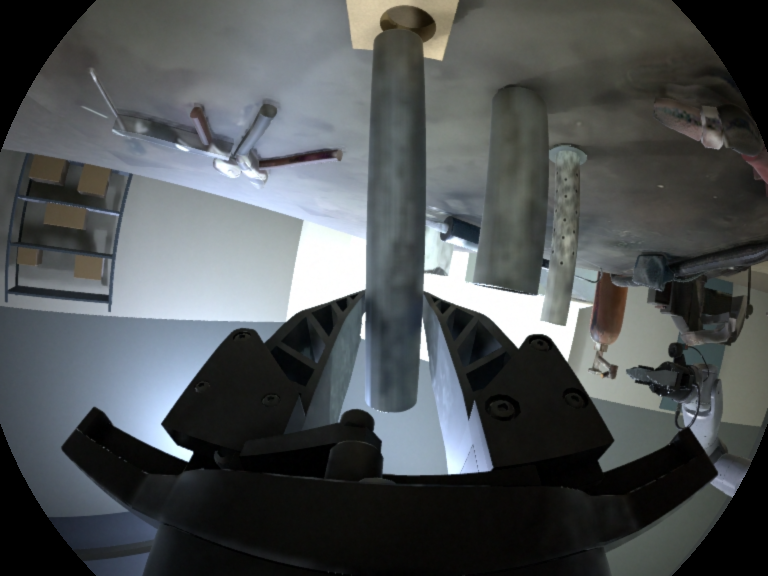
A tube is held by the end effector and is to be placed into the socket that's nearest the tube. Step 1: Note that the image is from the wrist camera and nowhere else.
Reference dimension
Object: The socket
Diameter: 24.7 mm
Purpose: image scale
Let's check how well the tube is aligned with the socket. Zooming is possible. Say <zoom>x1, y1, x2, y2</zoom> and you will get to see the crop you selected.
<zoom>230, 0, 520, 290</zoom>
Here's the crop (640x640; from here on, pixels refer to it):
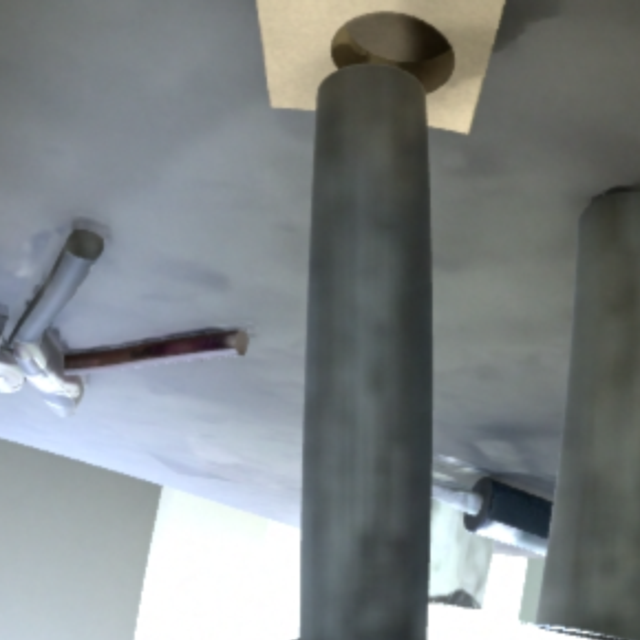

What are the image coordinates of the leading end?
[371, 96]

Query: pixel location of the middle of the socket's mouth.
[392, 57]

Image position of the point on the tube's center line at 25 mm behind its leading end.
[370, 187]

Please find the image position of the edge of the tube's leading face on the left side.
[316, 92]

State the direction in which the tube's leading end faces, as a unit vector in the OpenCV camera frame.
[0.02, -0.99, -0.14]

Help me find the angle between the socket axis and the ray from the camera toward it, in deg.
38

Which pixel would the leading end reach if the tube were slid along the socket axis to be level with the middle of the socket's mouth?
[376, 79]

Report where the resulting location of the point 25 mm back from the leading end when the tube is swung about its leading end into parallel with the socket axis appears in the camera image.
[350, 178]

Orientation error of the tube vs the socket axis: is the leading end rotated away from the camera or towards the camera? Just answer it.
Towards

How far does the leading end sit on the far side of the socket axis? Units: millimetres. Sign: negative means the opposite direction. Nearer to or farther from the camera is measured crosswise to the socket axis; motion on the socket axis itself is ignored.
7.6

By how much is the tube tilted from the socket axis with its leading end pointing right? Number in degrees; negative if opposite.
-10

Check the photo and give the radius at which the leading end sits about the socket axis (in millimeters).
7.9
